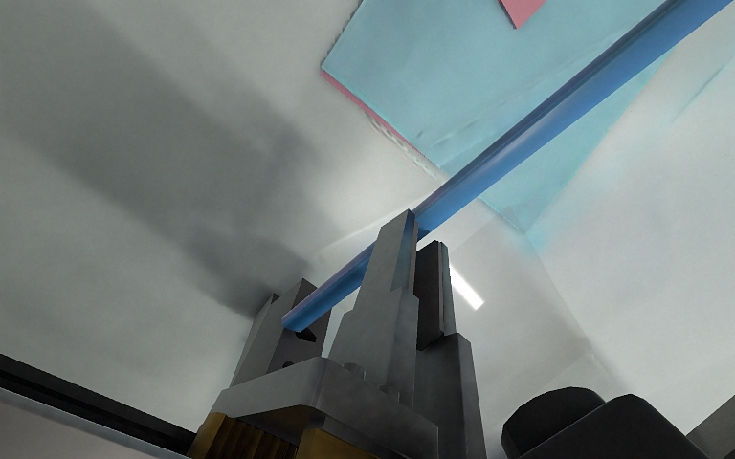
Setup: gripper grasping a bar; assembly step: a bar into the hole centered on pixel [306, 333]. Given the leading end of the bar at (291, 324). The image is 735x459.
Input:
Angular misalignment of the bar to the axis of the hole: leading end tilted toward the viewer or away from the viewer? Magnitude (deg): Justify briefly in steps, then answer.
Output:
Leading end at (291, 324)
50 mm back along its center line: (352, 275)
If it were straight, that would be at (350, 281)
The difference has a component of 5.2 px away from the viewer
At about 1.18 px/mm, that's 5.2 / 1.18 = 4.4 mm
Its rear end leans asin(4.4 / 50) = 5° that way, so its leading end points toward the viewer
Answer: Toward, 5°
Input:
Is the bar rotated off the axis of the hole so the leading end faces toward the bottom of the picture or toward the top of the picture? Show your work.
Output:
Leading end at (291, 324)
50 mm back along its center line: (352, 275)
If it were straight, that would be at (350, 281)
The difference has a component of 4.2 px toward the top of the picture
At about 2.05 px/mm, that's 4.2 / 2.05 = 2.0 mm
Its rear end leans asin(2.0 / 50) = 2° that way, so its leading end points toward the bottom of the picture
Answer: Down
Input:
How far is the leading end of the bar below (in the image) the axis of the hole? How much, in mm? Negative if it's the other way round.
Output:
-9.1
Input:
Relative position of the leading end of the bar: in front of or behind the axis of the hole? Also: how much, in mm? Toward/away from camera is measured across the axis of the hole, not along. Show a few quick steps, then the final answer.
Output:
Leading end at (291, 324), hole at (306, 333)
Gap along the axis ≈ 2.3 mm
Pushed straight in, it lands at (288, 326)
Its miss has a component of 11.0 px toward the viewer
Scale that way ≈ 1.42 px/mm
Offset = 11.0 / 1.42 = 7.7 mm
Answer: In front, 7.7 mm
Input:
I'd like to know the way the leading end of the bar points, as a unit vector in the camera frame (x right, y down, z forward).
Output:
[-0.71, 0.61, 0.35]
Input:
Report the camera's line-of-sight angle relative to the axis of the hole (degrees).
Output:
42°
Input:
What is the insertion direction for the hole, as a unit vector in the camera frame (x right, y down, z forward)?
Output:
[-0.70, 0.57, 0.44]
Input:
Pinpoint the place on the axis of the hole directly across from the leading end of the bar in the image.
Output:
(308, 332)
